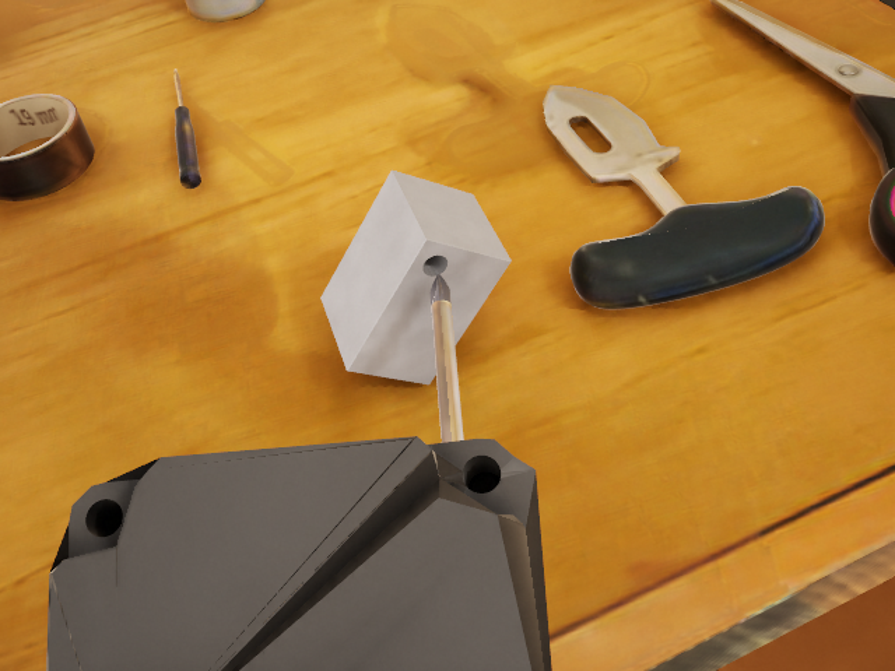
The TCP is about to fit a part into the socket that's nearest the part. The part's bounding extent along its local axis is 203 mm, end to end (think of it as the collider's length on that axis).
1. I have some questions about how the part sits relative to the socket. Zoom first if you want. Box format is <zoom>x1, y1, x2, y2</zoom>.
<zoom>370, 220, 510, 360</zoom>
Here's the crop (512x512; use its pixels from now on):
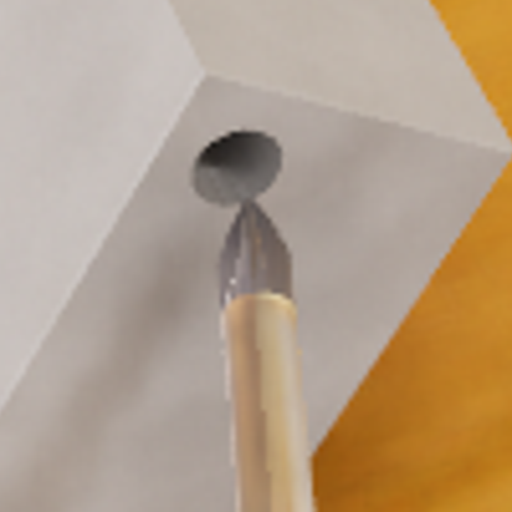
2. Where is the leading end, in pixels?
(248, 201)
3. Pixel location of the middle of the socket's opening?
(236, 168)
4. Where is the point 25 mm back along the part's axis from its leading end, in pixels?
(274, 499)
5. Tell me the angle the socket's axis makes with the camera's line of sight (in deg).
43°
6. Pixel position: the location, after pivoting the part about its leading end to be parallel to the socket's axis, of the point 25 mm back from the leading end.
(370, 445)
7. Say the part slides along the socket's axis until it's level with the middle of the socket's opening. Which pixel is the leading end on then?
(233, 171)
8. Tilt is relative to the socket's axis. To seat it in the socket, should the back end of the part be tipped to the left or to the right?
right
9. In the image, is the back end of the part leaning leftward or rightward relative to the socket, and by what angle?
Leftward, 16°
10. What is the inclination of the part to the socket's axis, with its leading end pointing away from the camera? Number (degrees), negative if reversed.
-4
